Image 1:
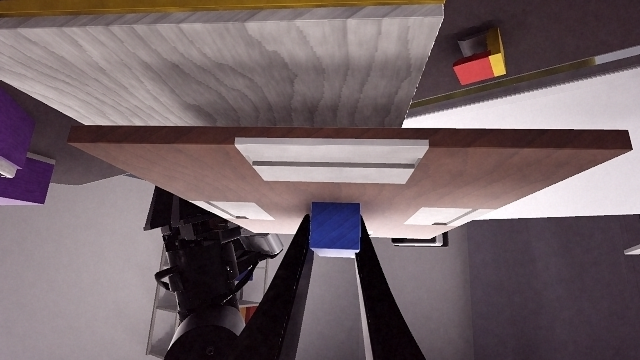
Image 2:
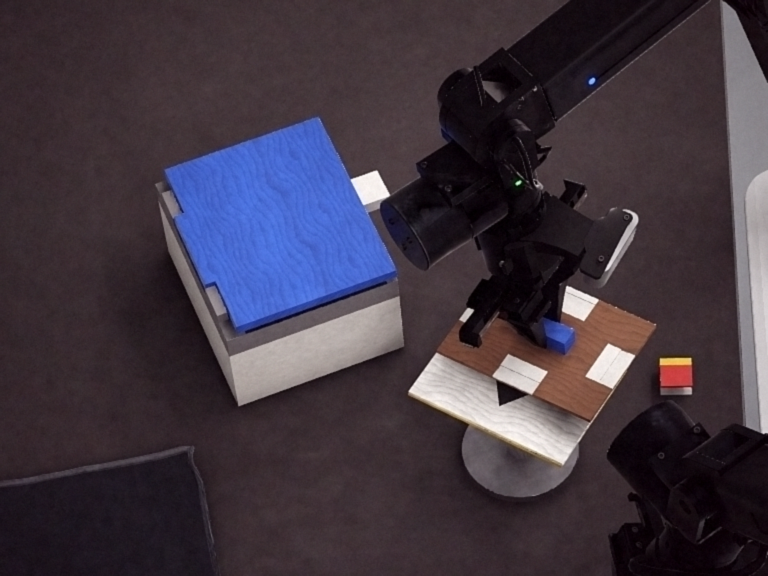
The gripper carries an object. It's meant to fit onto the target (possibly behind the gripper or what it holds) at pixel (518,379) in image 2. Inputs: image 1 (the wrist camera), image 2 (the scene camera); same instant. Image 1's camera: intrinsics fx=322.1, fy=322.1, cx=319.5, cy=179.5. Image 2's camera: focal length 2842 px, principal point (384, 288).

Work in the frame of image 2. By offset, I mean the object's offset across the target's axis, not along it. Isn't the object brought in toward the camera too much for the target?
No
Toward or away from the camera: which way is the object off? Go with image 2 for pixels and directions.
Away from the camera
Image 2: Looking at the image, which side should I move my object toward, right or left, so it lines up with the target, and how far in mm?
Left, 23.5 mm
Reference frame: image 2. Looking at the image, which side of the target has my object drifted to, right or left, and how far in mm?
Right, 23.5 mm
